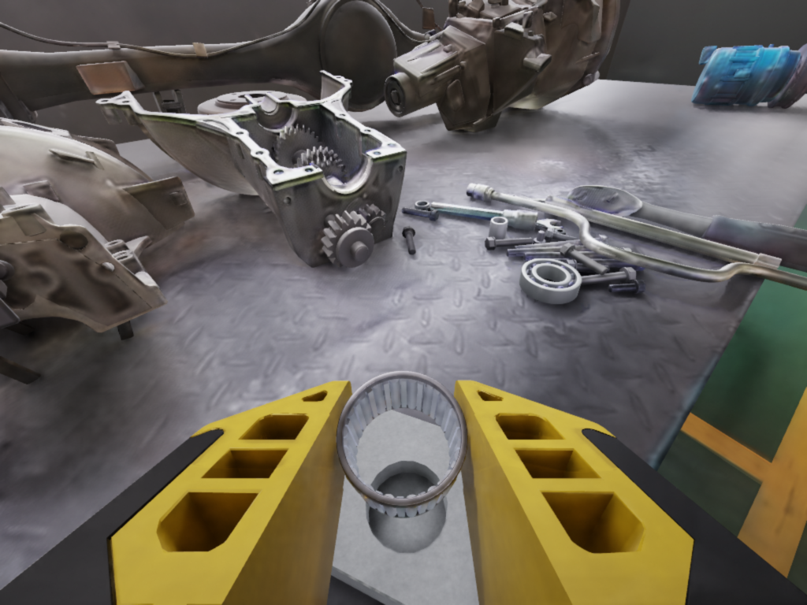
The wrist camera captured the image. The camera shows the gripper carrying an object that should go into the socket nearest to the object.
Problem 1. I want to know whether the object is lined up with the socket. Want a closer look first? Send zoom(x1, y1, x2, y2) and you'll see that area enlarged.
zoom(250, 295, 560, 605)
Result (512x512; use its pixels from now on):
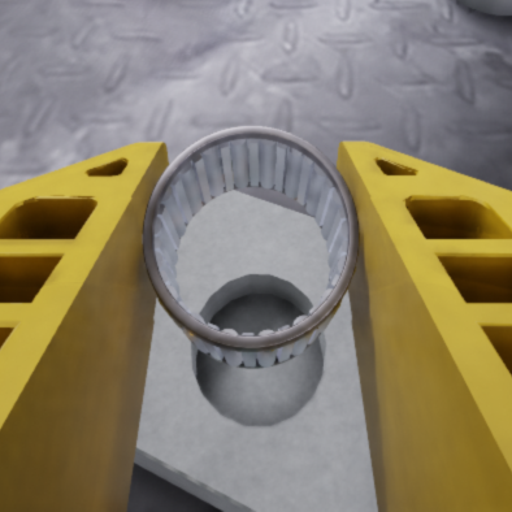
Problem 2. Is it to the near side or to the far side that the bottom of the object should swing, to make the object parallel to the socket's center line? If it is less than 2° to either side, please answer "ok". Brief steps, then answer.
Bottom at (252, 264)
20 mm back along its center line: (250, 227)
If it were straight, that would be at (248, 206)
The difference has a component of 20.6 px to the near side
At about 6.1 px/mm, that's 20.6 / 6.1 = 3.4 mm
Its top leans asin(3.4 / 20) = 10° that way, so its bottom points to the far side
Final answer: Near side
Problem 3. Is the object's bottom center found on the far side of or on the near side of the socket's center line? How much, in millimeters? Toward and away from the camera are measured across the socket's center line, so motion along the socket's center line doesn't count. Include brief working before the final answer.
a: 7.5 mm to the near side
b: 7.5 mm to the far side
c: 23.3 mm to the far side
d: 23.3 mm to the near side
Bottom at (252, 264), socket at (258, 342)
Gap along the axis ≈ 63.1 mm
Pushed straight in, it lands at (260, 375)
Its miss has a component of 32.6 px to the near side
Scale that way ≈ 4.35 px/mm
Offset = 32.6 / 4.35 = 7.5 mm
Final answer: a
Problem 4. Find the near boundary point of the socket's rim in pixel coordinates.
(264, 427)
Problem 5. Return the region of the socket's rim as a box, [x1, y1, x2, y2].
[191, 274, 325, 426]
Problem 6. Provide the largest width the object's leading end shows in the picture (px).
189
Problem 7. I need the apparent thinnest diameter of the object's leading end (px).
174
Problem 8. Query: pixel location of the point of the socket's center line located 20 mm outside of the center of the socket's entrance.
(256, 313)
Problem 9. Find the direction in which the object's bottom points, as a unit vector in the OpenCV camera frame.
[0.02, 0.64, 0.77]
